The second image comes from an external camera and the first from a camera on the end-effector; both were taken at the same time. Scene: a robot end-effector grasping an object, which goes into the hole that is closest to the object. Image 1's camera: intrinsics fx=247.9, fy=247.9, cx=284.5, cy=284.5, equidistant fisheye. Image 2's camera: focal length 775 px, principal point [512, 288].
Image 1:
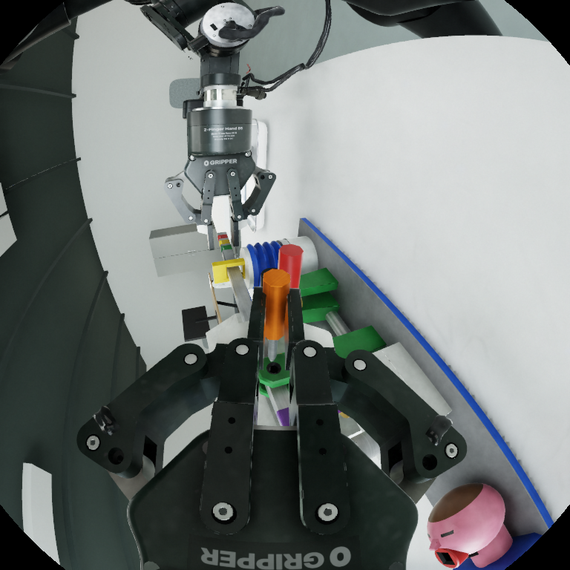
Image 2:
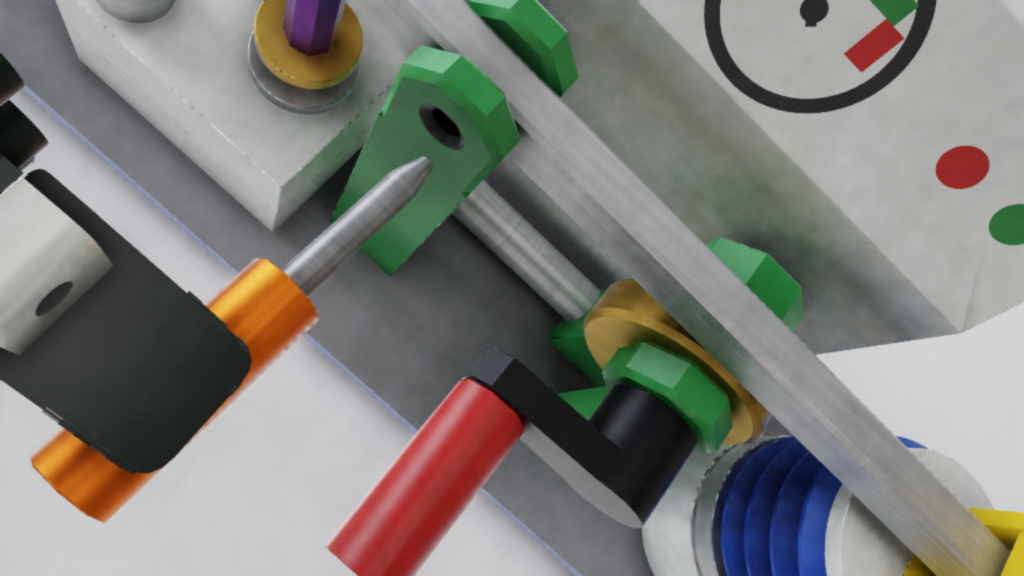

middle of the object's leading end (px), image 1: [271, 359]
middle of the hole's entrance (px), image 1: [273, 368]
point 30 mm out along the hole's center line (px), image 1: [275, 342]
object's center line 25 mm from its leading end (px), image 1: [273, 339]
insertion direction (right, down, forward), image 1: [-0.08, 0.78, 0.62]
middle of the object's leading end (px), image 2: [426, 162]
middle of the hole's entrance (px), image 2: [441, 127]
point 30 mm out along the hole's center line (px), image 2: [326, 241]
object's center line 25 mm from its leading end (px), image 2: [324, 255]
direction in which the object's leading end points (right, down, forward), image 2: [0.63, -0.67, 0.39]
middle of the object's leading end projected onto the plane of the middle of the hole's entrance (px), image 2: [453, 136]
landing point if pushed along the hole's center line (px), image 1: [271, 365]
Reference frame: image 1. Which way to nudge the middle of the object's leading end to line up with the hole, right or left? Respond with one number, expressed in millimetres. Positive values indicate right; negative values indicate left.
2
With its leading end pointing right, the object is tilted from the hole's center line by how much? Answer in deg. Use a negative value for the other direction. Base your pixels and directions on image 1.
0
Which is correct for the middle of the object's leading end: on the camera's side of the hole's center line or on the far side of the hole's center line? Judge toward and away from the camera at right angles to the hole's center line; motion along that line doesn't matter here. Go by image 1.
far side
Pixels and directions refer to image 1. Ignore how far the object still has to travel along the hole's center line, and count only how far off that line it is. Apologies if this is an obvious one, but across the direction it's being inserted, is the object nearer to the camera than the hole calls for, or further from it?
further
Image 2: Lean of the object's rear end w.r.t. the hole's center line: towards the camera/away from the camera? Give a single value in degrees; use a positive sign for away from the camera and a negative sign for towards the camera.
-1
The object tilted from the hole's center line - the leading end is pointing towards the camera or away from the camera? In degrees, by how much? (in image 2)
1° away
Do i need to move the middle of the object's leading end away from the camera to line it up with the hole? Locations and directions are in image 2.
yes
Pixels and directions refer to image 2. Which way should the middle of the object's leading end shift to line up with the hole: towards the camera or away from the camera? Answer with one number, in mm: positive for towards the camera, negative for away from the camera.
-1
